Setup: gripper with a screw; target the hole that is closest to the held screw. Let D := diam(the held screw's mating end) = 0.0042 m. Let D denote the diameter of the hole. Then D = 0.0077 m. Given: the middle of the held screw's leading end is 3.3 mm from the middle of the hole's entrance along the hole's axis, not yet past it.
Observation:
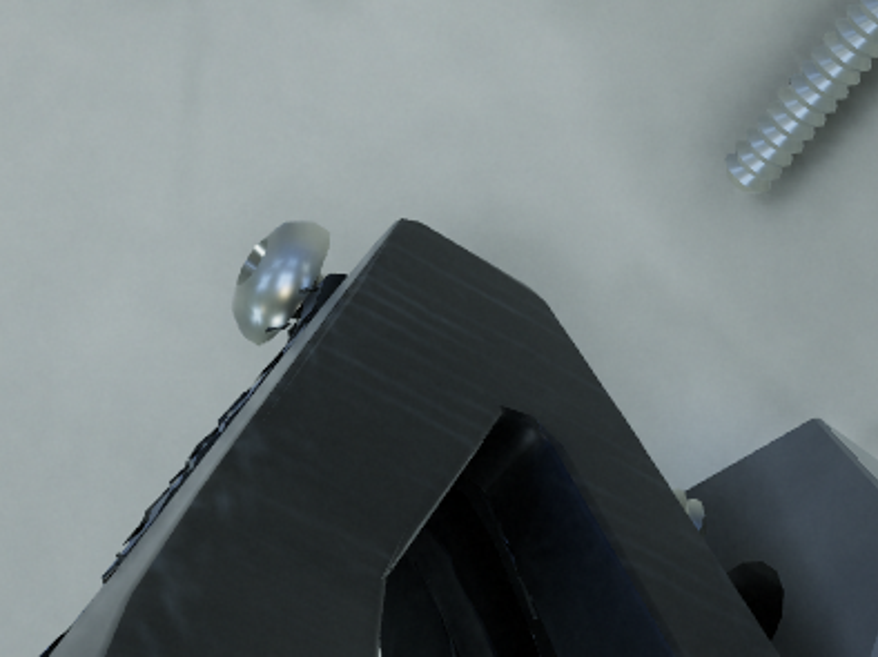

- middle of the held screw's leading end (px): (694, 536)
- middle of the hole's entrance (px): (737, 618)
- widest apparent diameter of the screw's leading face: 66 px
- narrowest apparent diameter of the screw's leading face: 34 px
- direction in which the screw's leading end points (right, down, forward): [0.80, 0.54, 0.24]
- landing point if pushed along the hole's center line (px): (730, 560)

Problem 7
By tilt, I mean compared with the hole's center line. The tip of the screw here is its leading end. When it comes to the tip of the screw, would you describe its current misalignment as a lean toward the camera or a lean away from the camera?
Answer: Toward

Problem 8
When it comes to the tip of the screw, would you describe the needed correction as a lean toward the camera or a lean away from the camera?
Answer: Away

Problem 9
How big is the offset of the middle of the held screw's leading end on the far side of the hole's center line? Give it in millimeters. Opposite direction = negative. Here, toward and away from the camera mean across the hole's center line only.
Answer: +3.5
